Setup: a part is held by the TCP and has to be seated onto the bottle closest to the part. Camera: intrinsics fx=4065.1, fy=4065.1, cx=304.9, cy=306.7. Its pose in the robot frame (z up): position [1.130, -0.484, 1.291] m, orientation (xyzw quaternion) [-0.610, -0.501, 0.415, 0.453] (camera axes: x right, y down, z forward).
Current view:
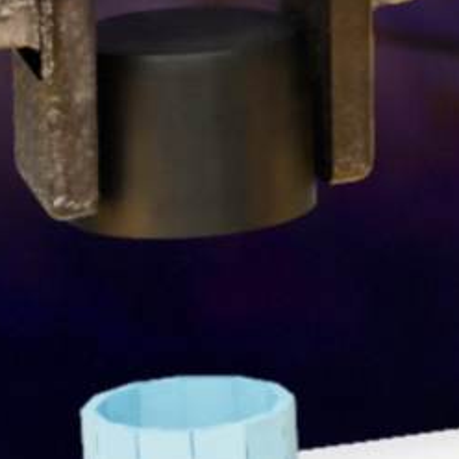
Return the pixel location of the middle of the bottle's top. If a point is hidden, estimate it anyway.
(187, 402)

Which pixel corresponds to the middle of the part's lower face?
(191, 209)

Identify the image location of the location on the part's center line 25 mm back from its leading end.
(179, 44)

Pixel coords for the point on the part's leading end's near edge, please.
(193, 238)

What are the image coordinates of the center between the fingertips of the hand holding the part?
(197, 184)

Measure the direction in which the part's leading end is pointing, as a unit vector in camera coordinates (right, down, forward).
[0.06, 0.97, 0.25]

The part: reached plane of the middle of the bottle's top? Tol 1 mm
No

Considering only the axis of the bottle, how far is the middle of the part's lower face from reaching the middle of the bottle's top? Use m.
0.0288 m

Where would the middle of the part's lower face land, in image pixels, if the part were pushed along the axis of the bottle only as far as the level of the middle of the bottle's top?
(202, 395)

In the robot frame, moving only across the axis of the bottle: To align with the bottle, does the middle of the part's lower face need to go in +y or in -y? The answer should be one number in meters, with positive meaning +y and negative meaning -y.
-0.0028

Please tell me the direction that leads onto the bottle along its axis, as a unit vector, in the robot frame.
[0.00, 0.00, -1.00]

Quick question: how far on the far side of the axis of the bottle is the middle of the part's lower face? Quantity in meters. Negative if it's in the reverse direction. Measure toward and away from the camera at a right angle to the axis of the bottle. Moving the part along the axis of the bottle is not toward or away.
0.0038
